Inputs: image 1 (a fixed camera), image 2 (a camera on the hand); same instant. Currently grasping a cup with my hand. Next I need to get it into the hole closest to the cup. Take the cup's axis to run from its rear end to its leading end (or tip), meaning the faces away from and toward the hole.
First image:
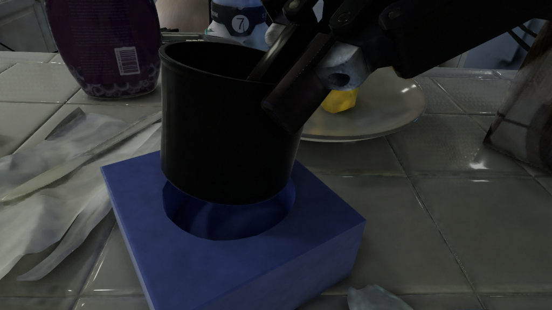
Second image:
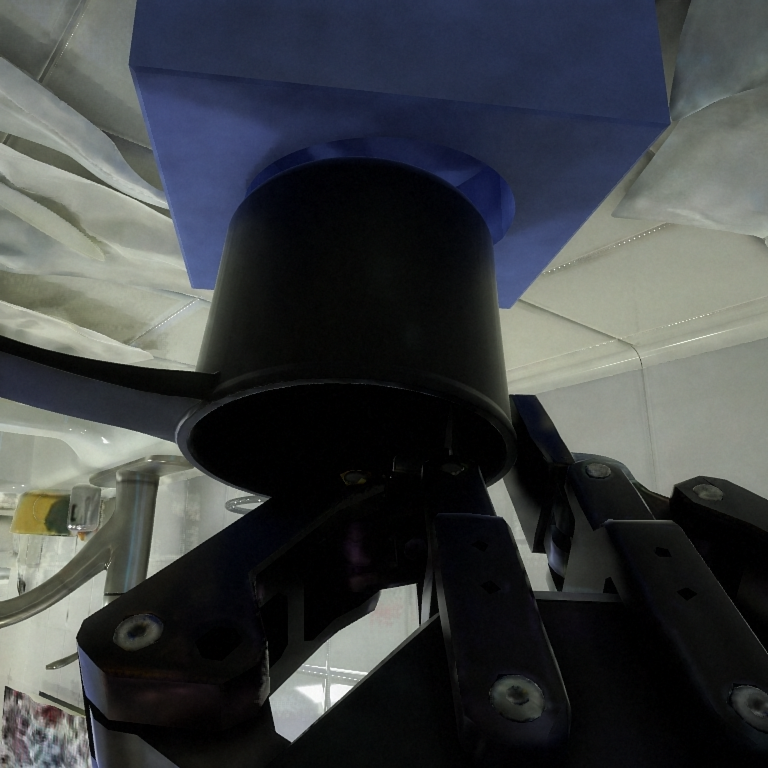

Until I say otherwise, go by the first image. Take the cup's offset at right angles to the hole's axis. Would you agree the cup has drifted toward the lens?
No
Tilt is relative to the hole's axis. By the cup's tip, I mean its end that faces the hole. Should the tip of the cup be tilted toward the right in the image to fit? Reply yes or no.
yes
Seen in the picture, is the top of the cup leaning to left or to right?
right
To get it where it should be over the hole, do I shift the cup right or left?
right
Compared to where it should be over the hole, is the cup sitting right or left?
left
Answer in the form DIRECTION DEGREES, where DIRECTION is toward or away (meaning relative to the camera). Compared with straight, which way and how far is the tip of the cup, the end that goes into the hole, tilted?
toward 7
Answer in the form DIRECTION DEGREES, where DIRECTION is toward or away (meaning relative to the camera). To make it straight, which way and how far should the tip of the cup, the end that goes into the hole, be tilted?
away 7
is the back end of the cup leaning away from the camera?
yes
